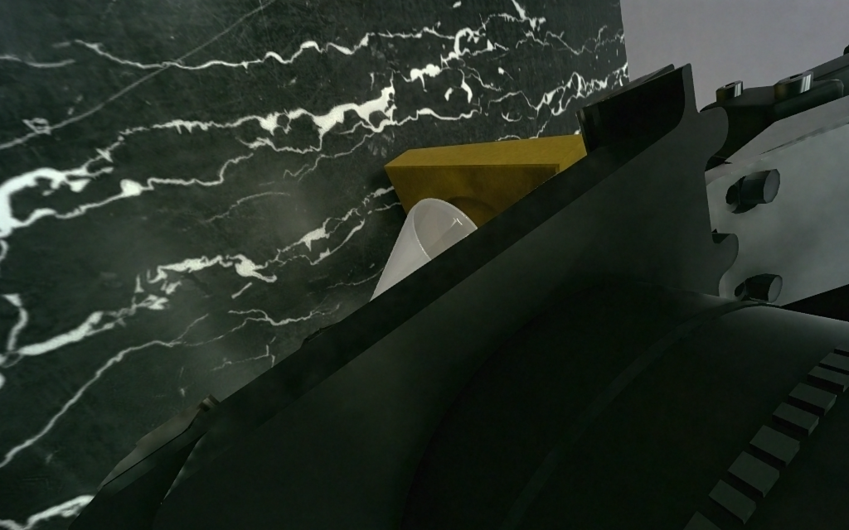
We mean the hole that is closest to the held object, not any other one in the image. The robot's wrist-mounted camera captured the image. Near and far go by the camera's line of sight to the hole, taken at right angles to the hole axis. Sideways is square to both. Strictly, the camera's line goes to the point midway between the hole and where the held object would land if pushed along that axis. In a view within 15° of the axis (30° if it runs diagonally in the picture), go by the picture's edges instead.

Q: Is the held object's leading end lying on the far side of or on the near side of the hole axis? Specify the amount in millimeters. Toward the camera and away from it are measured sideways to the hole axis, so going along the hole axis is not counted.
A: 14 mm to the far side
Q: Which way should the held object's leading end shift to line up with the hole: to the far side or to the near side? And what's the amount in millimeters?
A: 14 mm to the near side
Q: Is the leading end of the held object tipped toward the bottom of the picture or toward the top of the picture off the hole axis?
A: down
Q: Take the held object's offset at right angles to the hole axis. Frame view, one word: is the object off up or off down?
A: up
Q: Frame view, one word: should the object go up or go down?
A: down
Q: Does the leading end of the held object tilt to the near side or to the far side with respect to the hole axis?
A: far side
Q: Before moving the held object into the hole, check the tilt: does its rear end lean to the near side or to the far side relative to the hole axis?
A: near side
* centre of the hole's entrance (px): [479, 246]
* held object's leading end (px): [449, 245]
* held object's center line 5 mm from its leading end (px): [443, 250]
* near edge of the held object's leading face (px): [471, 220]
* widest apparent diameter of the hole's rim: 117 px
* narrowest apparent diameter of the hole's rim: 66 px
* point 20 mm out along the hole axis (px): [455, 270]
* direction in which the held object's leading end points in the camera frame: [0.69, -0.59, 0.42]
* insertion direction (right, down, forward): [0.68, -0.63, 0.37]
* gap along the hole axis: 5 mm
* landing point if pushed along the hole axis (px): [454, 240]
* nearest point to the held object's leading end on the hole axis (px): [473, 252]
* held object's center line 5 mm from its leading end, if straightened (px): [443, 250]
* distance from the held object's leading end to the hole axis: 19 mm
